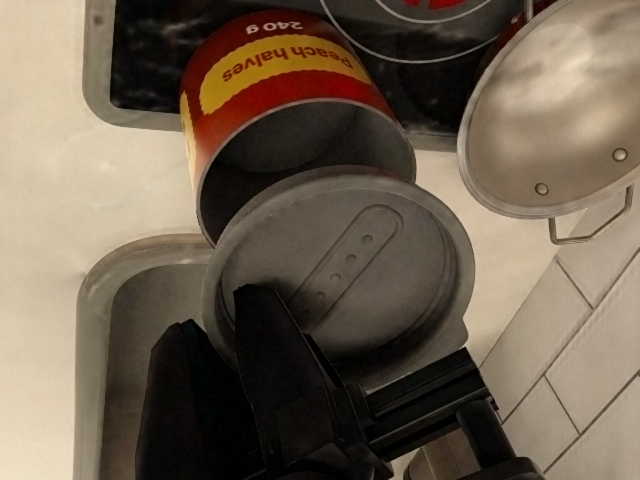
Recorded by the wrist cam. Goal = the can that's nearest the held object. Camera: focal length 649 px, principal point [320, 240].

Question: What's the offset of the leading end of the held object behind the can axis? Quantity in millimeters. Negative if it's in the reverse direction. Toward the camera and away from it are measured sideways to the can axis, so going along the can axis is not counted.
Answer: -3.3

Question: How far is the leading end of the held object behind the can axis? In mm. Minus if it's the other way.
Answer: -3.3

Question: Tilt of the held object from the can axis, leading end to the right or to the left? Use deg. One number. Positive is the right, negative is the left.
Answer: 2

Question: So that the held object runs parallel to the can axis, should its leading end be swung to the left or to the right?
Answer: Left

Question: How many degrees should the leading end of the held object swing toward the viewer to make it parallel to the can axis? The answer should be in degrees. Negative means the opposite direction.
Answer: 11

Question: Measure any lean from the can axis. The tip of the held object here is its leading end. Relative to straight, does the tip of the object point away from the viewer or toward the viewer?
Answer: away
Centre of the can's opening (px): [309, 196]
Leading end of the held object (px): [334, 274]
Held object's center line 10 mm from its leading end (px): [342, 299]
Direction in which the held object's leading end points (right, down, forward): [-0.17, -0.55, 0.82]
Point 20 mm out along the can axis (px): [327, 243]
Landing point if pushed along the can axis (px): [302, 189]
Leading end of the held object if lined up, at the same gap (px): [341, 280]
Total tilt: 12°
